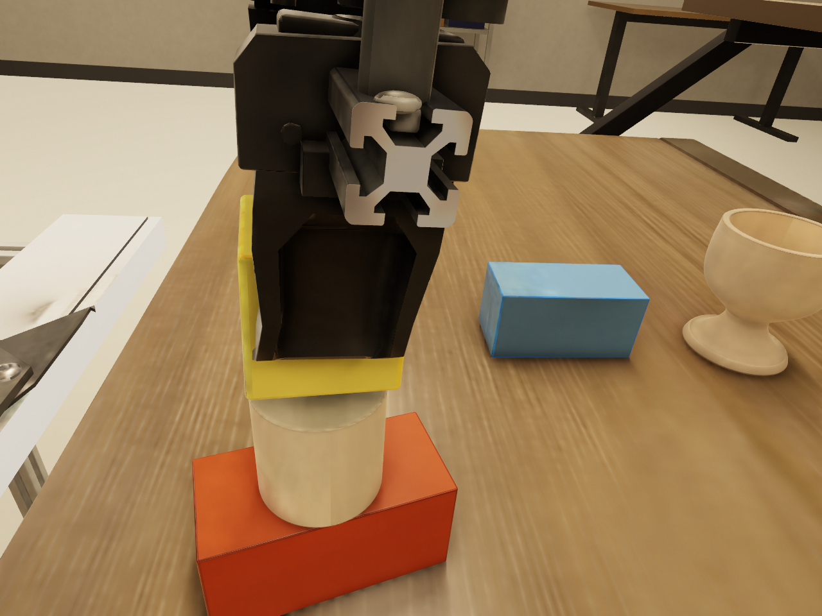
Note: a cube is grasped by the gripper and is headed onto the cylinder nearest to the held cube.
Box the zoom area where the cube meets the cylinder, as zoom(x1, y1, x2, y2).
zoom(200, 250, 490, 540)
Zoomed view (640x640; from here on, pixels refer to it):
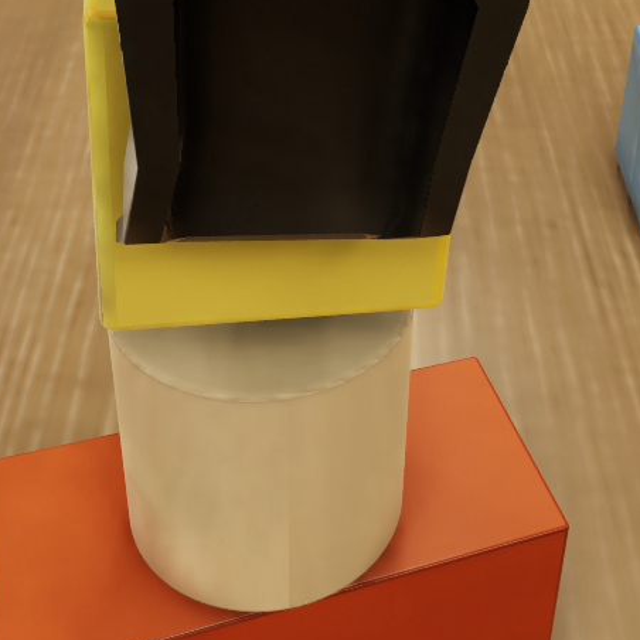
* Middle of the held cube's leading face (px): (262, 223)
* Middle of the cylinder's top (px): (262, 288)
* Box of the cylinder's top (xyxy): [105, 200, 413, 398]
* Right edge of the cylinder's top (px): (414, 282)
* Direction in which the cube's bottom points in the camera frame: [-0.11, 0.86, 0.51]
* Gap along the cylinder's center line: 7.5 mm
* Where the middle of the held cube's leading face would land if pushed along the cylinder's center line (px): (263, 284)
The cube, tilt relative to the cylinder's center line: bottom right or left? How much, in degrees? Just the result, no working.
Left, 2°
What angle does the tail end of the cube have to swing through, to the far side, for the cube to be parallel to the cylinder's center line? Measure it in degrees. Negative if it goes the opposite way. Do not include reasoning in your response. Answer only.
-1
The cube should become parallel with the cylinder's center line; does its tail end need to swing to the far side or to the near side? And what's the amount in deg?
Near side, 1°
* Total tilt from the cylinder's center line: 3°
